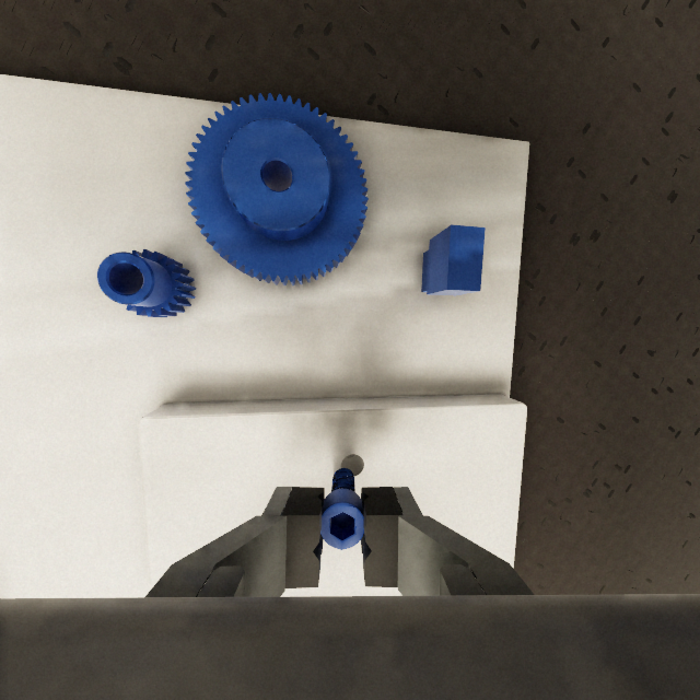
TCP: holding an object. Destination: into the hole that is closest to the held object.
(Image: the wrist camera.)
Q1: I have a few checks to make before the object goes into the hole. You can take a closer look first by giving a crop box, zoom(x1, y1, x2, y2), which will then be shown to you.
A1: zoom(280, 410, 430, 560)
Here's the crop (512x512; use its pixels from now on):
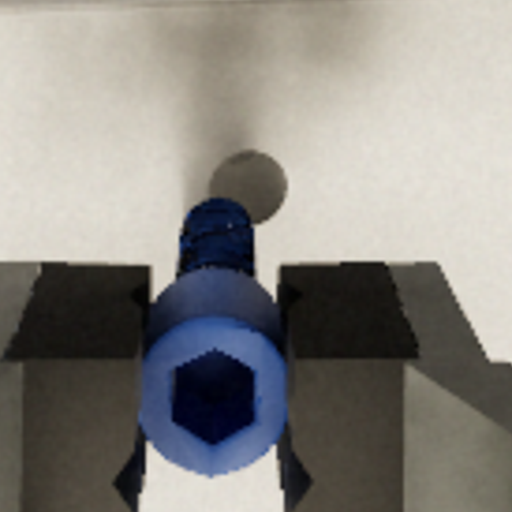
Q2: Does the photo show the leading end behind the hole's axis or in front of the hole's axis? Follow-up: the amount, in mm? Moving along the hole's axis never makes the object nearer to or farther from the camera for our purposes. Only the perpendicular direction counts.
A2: behind, 3 mm
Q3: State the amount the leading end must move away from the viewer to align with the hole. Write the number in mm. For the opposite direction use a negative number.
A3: -3
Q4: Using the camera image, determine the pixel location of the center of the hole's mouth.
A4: [248, 189]
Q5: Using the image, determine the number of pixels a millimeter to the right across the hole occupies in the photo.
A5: 8.8
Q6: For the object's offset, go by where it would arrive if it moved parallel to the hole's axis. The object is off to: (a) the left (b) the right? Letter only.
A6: a
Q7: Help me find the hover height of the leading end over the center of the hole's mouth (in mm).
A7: 2 mm
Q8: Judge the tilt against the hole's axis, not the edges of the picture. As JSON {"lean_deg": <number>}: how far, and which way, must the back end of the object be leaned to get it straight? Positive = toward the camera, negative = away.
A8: {"lean_deg": -9}
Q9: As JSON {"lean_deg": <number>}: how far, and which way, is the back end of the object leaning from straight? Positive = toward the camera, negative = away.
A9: {"lean_deg": 9}
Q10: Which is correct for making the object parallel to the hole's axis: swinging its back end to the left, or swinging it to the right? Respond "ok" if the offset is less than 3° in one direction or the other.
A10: right
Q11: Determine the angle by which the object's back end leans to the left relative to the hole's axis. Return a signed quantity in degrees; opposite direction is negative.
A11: 6
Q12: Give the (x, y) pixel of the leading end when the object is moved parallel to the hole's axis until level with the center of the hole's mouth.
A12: [215, 221]
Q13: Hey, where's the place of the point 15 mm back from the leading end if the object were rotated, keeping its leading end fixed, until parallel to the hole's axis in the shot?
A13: [236, 325]
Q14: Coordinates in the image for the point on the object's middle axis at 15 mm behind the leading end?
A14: [215, 305]
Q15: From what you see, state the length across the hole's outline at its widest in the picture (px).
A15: 80 px
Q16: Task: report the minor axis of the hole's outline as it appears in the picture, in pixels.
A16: 72 px
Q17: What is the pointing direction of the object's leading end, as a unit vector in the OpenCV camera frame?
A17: [-0.01, 0.03, 1.00]
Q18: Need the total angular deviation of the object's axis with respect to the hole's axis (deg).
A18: 11°
